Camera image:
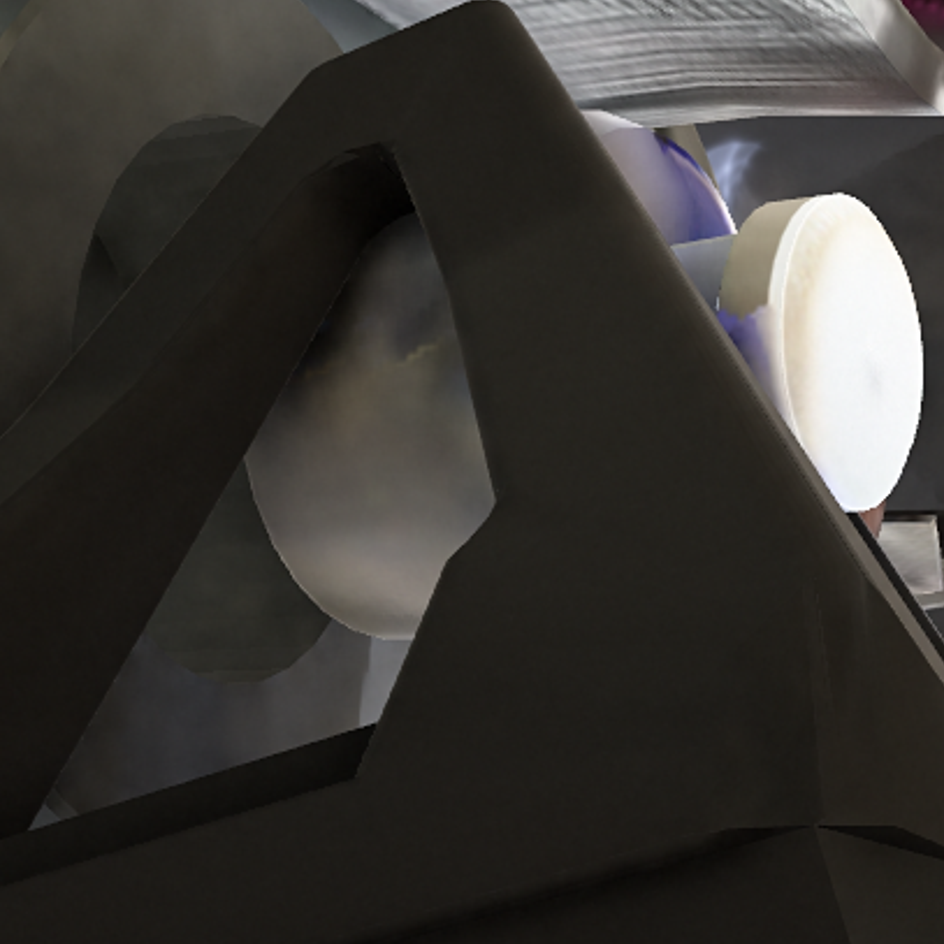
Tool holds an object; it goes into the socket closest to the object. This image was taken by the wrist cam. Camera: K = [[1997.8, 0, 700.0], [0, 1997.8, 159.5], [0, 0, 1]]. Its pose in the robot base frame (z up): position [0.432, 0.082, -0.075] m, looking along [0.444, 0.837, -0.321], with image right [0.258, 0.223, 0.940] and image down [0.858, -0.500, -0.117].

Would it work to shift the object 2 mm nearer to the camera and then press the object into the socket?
No. Swing the object's tail end 10.0 degrees further from the camera, pivoting on its leading end. Then make that move, and slide it straight in.

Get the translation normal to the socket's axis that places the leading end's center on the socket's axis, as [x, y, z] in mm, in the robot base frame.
[-1.6, -1.4, 0.0]

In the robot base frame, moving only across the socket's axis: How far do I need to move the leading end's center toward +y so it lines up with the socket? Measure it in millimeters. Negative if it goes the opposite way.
-1

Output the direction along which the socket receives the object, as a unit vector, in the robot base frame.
[0.00, 0.00, -1.00]

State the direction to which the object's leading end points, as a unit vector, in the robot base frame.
[0.08, 0.16, -0.98]

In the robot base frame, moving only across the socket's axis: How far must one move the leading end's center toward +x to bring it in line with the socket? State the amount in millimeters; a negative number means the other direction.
-2
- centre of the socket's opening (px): [244, 393]
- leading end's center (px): [404, 387]
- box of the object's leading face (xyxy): [237, 143, 540, 639]
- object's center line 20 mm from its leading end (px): [664, 370]
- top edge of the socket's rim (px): [225, 114]
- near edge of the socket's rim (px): [67, 409]
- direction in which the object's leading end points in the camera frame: [-0.87, 0.11, 0.48]
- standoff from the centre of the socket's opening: 11 mm
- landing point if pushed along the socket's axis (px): [262, 399]
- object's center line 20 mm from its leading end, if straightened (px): [687, 361]
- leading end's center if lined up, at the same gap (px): [388, 380]
